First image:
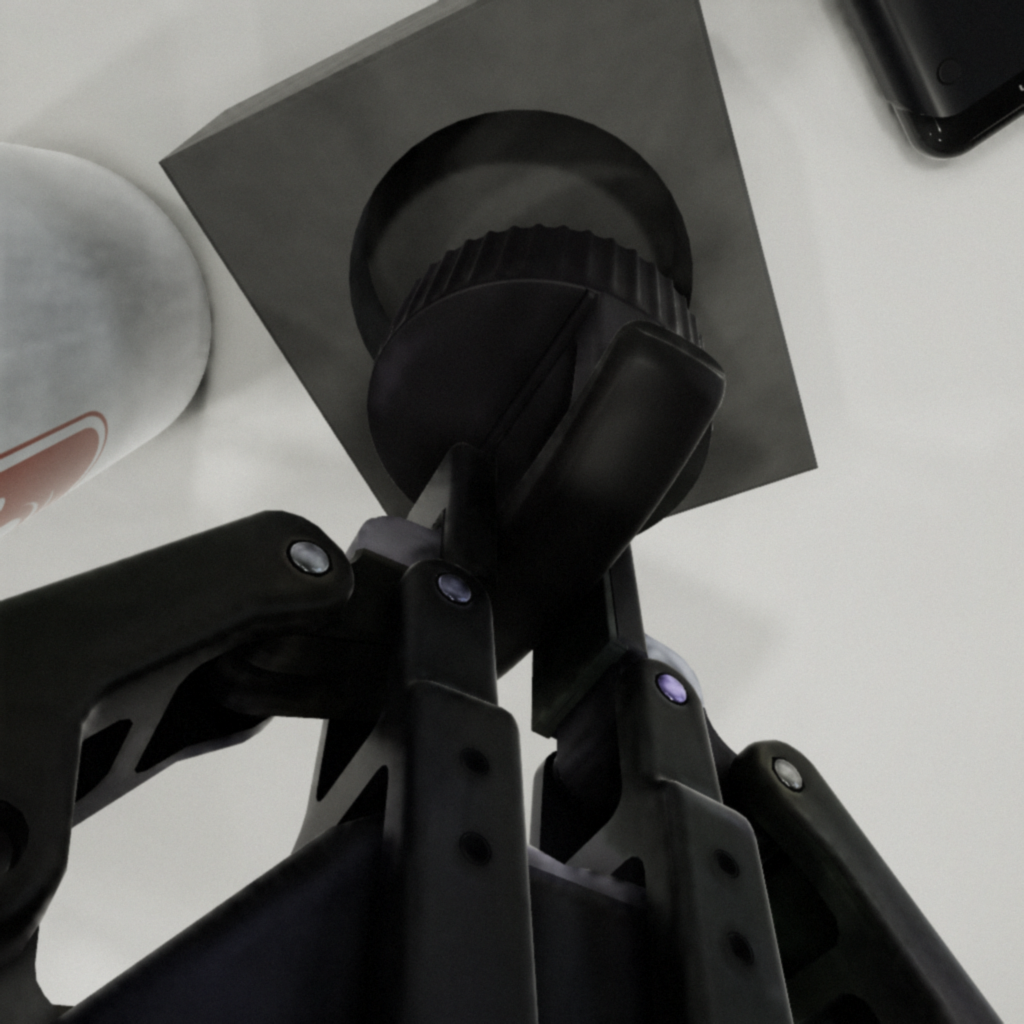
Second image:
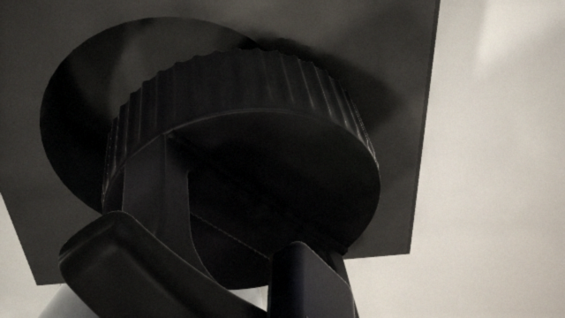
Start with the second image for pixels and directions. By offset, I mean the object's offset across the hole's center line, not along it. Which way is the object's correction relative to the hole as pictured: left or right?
Left
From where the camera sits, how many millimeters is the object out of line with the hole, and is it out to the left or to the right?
16.2 mm, to the right
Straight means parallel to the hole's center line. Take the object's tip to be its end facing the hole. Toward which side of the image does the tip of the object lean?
Left
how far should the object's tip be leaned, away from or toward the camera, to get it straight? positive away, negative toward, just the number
+8.3°
